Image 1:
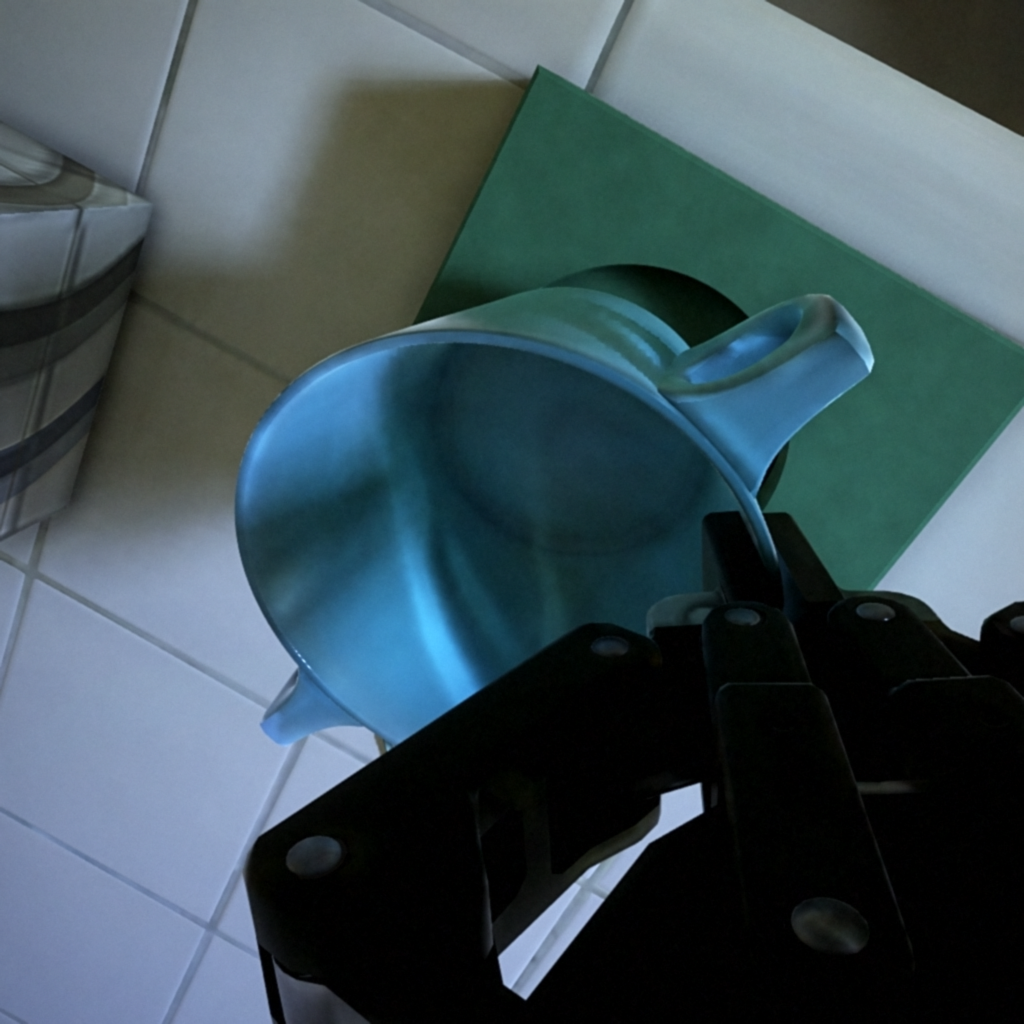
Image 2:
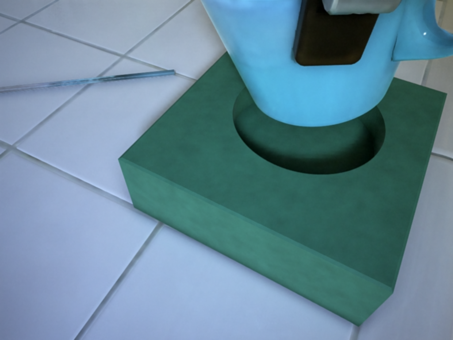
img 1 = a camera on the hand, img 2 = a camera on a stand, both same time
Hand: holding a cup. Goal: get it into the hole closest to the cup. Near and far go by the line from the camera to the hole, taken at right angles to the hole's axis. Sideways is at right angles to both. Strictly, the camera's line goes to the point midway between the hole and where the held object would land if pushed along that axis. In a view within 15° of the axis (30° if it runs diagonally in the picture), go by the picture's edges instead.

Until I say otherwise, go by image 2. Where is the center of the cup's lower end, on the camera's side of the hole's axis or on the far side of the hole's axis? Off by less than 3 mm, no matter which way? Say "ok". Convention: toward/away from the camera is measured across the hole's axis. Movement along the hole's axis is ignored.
far side

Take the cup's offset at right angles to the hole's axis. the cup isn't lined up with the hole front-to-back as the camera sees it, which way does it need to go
forward, toward the camera

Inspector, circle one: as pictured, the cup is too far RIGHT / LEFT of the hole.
Right

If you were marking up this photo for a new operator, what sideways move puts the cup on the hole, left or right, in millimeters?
Left, 1 mm

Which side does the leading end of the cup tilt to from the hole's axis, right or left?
right
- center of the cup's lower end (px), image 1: (572,423)
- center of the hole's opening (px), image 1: (621,429)
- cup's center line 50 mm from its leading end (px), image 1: (513,547)
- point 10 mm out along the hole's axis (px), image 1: (616,441)
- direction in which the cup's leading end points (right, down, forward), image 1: [0.27, -0.54, 0.80]
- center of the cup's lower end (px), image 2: (317,84)
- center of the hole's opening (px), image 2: (307,115)
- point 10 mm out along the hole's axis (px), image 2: (311,100)
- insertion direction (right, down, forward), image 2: [-0.02, 0.63, 0.78]
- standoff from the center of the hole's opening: 12 mm
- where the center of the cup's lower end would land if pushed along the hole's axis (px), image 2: (312,102)
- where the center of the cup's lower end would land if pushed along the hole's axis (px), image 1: (580,411)
